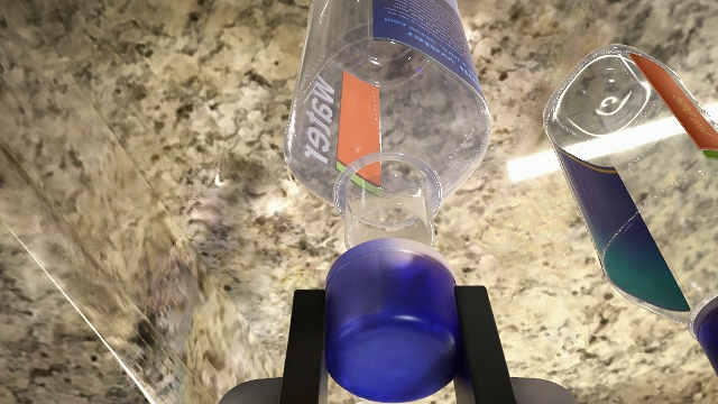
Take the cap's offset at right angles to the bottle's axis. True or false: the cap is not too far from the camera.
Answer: True

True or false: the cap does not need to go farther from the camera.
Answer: False
